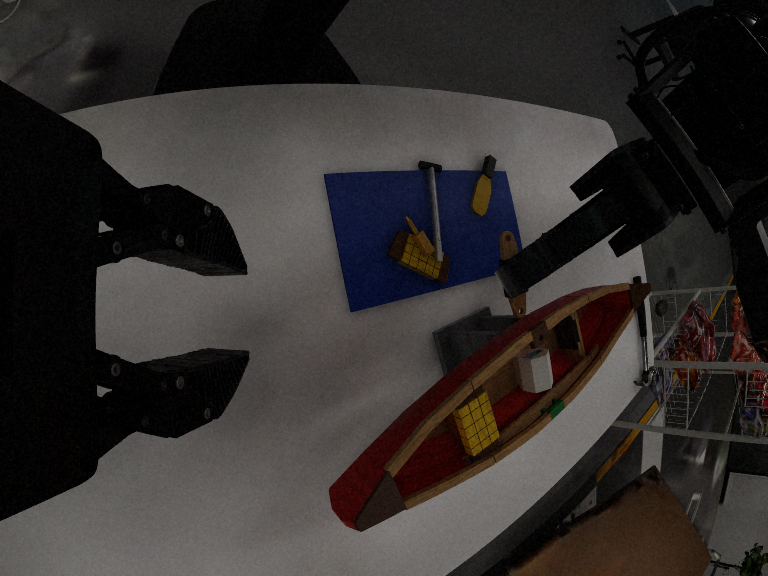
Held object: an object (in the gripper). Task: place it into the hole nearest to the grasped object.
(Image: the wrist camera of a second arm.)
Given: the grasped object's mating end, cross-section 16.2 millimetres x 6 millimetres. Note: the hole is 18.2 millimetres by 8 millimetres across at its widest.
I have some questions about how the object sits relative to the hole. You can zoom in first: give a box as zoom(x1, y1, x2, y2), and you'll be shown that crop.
zoom(460, 270, 570, 380)
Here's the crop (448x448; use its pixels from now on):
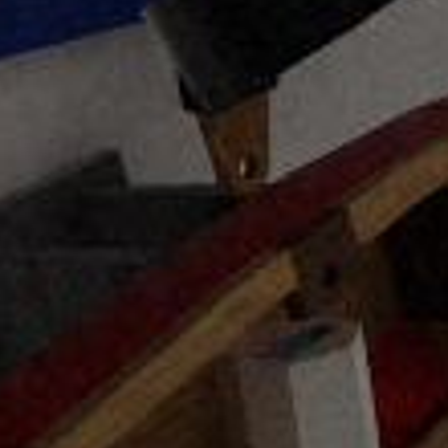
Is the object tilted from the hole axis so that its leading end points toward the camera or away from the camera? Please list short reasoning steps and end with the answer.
If it were straight, the object would be seen about 76° from end-on
It's seen about 69° from end-on
Its tail end leans 76 - 69 = 7° toward the camera, so its leading end points away from the camera
So: Away
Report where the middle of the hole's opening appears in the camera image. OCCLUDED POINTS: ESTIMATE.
(299, 341)
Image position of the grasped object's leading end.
(246, 193)
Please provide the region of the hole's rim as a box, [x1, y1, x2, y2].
[262, 326, 336, 357]
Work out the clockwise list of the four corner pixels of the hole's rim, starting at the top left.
(262, 354), (310, 326), (336, 328), (287, 357)
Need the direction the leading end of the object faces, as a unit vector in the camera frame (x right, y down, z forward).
[0.25, 0.94, 0.22]
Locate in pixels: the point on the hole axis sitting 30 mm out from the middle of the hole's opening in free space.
(277, 219)
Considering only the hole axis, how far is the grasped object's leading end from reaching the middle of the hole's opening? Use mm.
34.8 mm
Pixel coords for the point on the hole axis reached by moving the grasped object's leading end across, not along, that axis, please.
(274, 198)
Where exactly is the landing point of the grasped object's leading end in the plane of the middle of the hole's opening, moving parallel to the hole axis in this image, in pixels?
(272, 332)
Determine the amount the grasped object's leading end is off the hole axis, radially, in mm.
12.0 mm
